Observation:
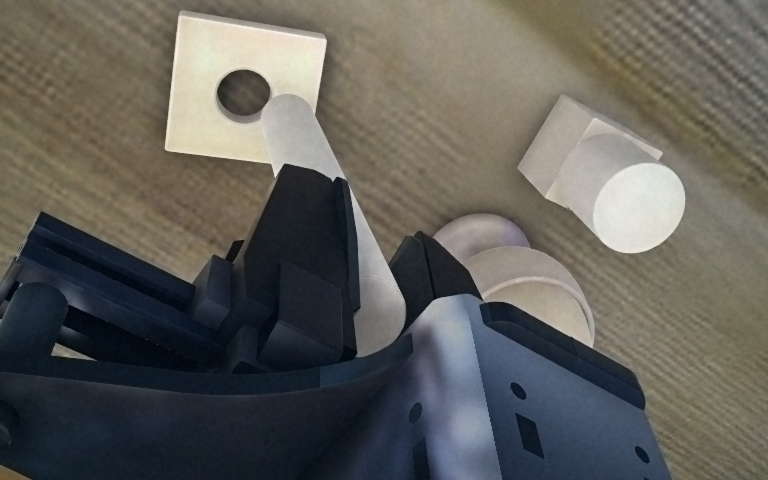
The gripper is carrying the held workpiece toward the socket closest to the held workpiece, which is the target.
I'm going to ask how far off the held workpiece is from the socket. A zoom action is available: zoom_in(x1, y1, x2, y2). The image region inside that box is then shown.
zoom_in(190, 0, 370, 180)
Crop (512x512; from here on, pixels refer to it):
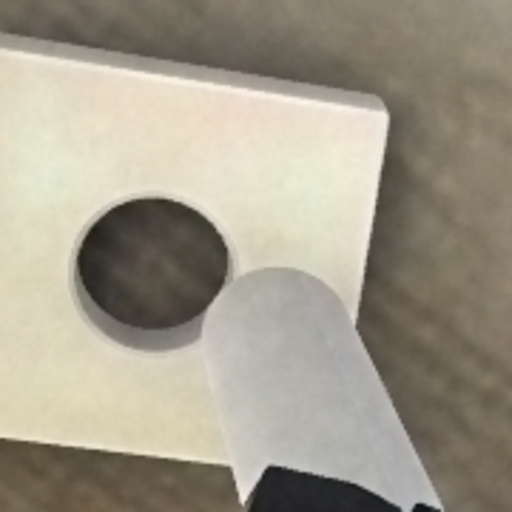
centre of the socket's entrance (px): (154, 276)
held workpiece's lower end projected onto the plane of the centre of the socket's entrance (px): (255, 249)
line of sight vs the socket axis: 15 deg
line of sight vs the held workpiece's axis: 16 deg

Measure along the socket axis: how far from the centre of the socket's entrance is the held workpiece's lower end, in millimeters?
Unclear when looking along the axis: probably 17 to 46 mm. A look from the side would help.
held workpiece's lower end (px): (277, 340)
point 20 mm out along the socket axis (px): (159, 325)
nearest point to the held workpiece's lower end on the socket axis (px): (163, 370)

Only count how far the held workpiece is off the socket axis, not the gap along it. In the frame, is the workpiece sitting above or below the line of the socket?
Above

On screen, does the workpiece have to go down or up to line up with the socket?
Down

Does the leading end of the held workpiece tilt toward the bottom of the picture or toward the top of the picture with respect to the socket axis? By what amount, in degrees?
down, 1 deg
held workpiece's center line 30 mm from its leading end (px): (305, 433)
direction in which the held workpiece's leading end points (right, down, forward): [-0.18, -0.39, 0.90]
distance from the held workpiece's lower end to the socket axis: 11.4 mm
